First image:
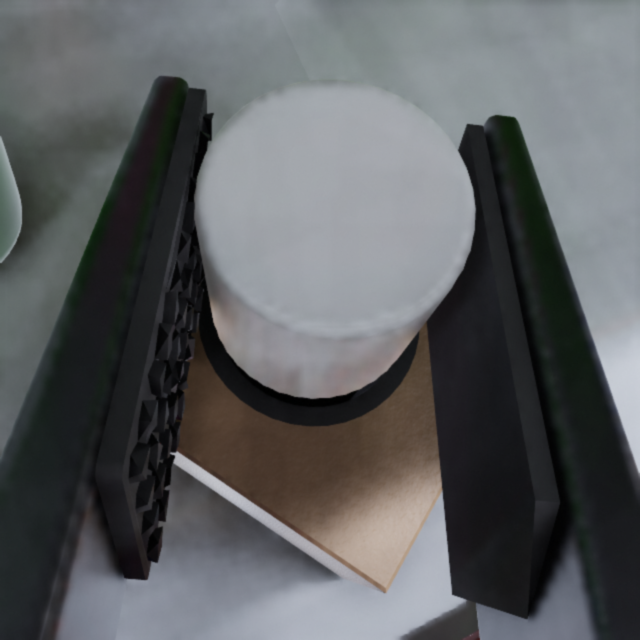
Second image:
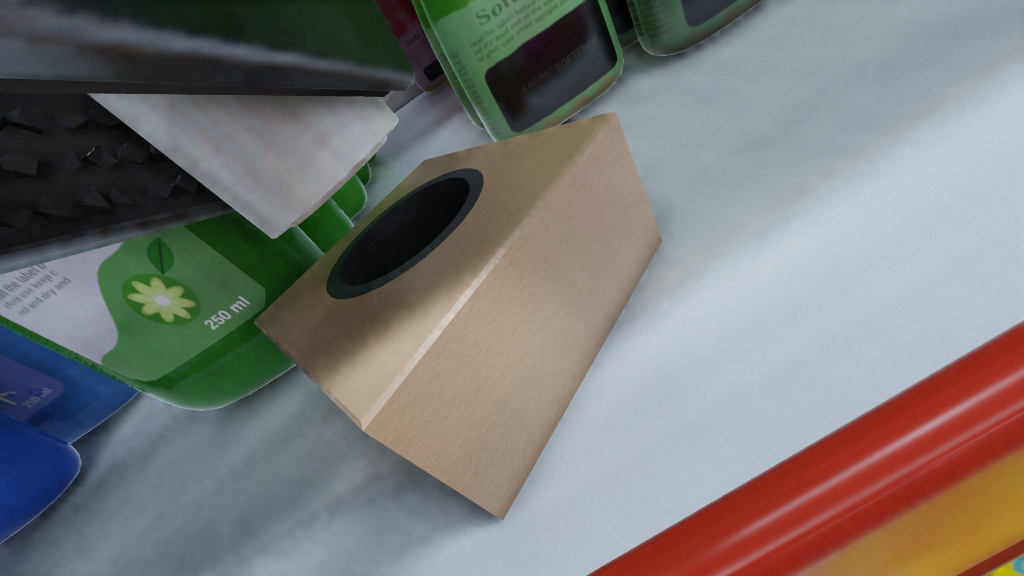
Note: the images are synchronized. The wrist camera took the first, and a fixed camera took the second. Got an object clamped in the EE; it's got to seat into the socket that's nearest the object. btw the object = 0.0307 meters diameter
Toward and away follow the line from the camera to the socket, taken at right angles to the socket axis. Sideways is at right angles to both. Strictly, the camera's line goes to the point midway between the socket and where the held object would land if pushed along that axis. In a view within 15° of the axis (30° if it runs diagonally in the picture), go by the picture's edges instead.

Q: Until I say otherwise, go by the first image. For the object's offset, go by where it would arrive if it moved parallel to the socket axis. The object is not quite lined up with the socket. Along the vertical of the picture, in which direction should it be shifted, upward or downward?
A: Upward
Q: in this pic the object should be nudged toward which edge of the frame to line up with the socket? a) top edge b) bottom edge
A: a
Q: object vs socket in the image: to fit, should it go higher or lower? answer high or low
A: high
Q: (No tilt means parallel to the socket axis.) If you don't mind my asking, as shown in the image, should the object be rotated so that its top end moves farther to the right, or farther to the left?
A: Its top end should move 7° farther to the right.
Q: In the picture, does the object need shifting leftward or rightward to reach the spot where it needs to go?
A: It needs shifting rightward.
